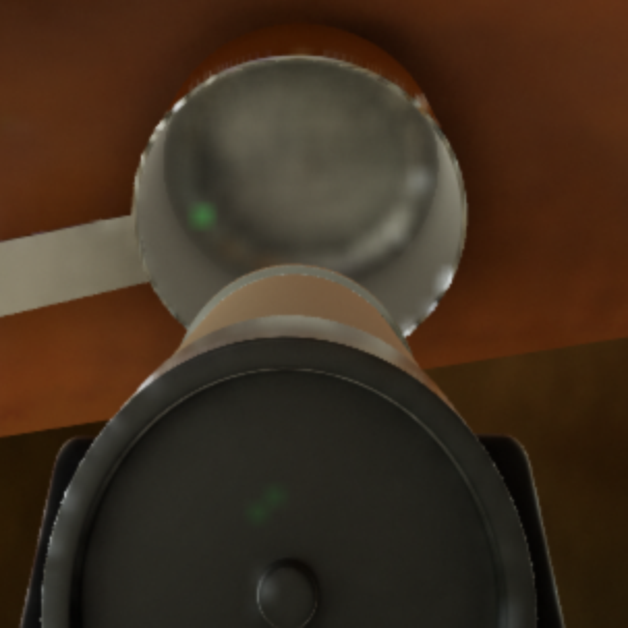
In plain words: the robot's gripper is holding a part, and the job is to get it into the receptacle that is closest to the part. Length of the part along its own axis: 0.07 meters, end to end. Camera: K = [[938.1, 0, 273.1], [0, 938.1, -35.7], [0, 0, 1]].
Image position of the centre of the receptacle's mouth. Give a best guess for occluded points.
(297, 217)
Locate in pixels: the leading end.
(294, 391)
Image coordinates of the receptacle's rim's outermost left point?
(135, 210)
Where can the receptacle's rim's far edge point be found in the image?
(293, 367)
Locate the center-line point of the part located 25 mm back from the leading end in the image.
(293, 435)
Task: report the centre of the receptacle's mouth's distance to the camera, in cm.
15.7 cm
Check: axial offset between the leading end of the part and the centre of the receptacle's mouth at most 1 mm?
No
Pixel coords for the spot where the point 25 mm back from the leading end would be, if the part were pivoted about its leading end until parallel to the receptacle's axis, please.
(290, 529)
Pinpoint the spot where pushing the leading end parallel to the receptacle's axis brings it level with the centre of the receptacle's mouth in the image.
(297, 291)
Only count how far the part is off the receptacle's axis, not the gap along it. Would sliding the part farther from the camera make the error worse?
Yes
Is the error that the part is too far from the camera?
Yes
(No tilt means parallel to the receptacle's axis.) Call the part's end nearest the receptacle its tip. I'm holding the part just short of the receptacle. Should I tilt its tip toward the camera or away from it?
Toward the camera.
